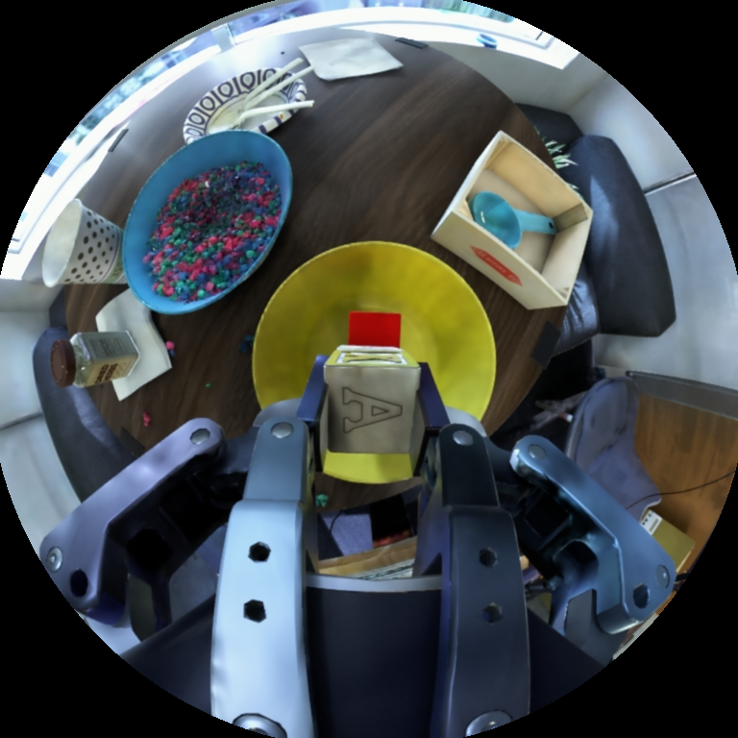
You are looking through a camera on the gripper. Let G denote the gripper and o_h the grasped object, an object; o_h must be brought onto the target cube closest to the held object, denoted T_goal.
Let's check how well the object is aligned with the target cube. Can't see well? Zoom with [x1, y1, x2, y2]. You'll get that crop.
[330, 310, 460, 440]
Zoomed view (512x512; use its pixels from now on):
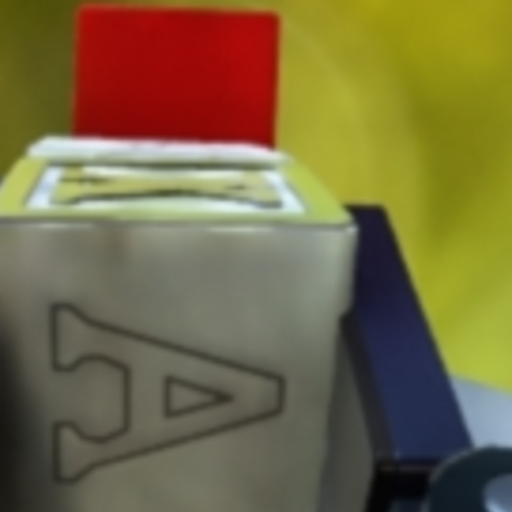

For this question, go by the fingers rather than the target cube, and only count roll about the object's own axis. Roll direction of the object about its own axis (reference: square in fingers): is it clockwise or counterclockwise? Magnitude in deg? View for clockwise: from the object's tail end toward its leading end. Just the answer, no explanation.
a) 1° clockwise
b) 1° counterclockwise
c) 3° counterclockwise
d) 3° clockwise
c

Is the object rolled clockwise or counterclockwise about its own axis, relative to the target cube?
Counterclockwise

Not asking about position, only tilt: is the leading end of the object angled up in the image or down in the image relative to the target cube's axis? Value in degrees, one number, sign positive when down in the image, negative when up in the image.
-7

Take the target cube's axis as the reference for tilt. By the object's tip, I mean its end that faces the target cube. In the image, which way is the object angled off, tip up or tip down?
Tip up

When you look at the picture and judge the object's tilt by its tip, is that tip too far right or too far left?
The tip is too far right.

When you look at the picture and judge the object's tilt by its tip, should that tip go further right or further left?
The tip should go further left.

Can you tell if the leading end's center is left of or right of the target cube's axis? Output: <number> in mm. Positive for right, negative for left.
-0.1

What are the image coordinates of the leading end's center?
(159, 297)

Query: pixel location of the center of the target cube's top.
(157, 283)

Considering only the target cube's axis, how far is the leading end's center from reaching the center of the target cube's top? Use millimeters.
Unclear when looking along the axis: about 0 to 13 mm. A look from the side would help.

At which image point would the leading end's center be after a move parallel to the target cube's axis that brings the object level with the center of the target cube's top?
(156, 287)

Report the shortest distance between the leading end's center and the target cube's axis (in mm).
0.4
